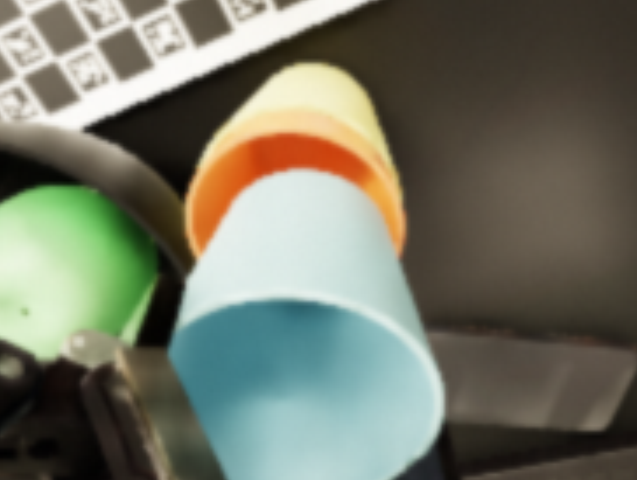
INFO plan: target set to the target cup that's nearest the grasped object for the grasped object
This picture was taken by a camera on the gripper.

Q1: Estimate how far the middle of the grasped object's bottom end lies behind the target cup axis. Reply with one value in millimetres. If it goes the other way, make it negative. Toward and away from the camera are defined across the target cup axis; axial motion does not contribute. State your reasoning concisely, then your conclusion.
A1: Leading end at (306, 243), target cup at (295, 231)
Gap along the axis ≈ 5.5 mm
Pushed straight in, it lands at (307, 234)
Its miss has a component of 1.1 px away from the viewer
Scale that way ≈ 2.41 px/mm
Offset = 1.1 / 2.41 = 0.5 mm
=> 0.5
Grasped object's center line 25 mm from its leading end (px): (302, 285)
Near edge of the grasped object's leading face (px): (320, 169)
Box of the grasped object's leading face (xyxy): [224, 168, 388, 307]
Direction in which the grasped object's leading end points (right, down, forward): [-0.02, -0.61, 0.79]
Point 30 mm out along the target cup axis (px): (286, 279)
